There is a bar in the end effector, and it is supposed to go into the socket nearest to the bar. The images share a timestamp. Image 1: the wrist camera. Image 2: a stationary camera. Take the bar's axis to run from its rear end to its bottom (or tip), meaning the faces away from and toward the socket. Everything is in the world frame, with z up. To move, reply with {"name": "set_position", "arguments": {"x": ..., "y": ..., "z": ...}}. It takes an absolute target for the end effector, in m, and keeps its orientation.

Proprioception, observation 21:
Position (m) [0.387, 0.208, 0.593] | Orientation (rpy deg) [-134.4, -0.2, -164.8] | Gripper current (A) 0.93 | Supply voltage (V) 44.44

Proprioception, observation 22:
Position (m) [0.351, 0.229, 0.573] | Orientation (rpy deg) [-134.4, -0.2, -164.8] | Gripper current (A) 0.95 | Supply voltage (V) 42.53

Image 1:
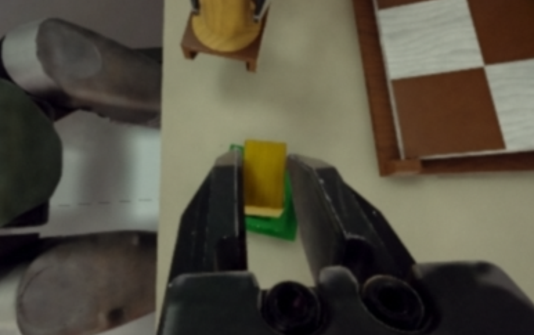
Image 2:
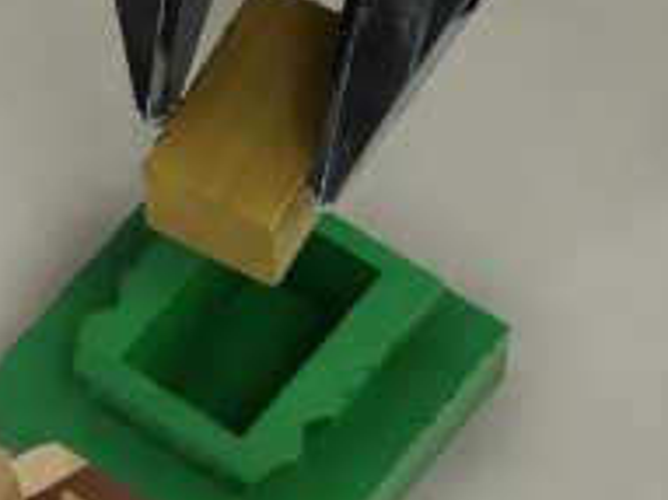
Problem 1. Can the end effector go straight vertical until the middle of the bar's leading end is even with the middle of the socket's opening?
{"name": "set_position", "arguments": {"x": 0.351, "y": 0.229, "z": 0.541}}
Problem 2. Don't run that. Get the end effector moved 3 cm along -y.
{"name": "set_position", "arguments": {"x": 0.351, "y": 0.199, "z": 0.573}}
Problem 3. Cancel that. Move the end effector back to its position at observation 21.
{"name": "set_position", "arguments": {"x": 0.387, "y": 0.208, "z": 0.593}}
